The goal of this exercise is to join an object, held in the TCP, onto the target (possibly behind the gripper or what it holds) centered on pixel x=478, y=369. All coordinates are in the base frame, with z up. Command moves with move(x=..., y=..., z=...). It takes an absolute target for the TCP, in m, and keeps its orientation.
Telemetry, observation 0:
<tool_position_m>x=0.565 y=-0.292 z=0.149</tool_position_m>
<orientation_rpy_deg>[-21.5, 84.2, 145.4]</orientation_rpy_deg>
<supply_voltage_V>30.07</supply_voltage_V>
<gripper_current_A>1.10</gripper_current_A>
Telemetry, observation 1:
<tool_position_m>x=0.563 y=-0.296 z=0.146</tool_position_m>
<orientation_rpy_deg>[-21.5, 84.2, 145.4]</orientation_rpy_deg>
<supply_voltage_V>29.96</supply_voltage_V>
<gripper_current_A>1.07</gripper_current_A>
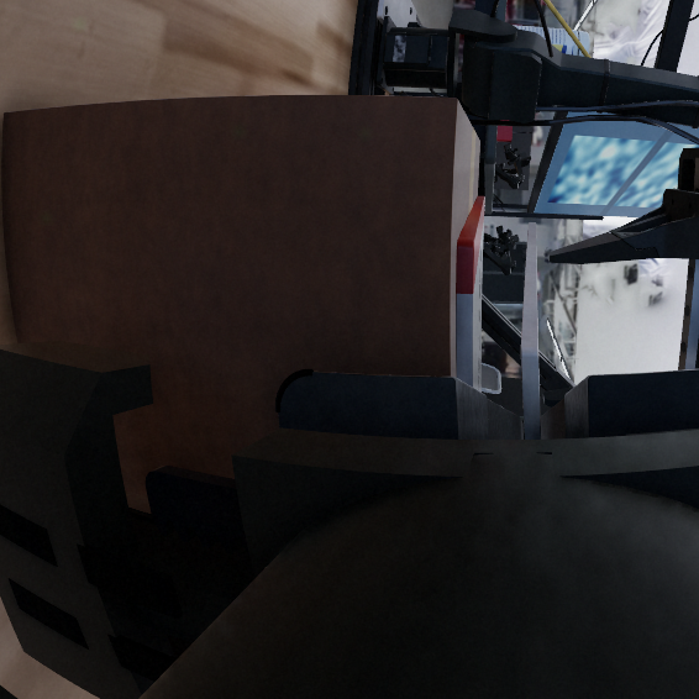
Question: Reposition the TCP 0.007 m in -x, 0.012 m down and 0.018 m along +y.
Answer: move(x=0.556, y=-0.278, z=0.134)
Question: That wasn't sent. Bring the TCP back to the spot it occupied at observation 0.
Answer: move(x=0.565, y=-0.292, z=0.149)
